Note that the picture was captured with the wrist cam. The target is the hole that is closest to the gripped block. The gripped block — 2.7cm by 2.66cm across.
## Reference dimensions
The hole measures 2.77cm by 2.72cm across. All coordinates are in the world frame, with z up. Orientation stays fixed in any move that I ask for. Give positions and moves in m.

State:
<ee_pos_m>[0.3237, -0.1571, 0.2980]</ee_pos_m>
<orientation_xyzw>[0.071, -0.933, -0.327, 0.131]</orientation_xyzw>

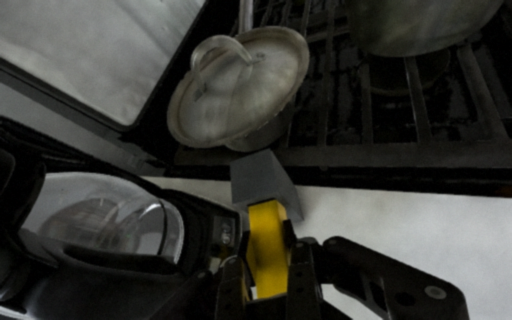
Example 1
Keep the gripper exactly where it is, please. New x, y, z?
[0.3237, -0.1571, 0.2980]
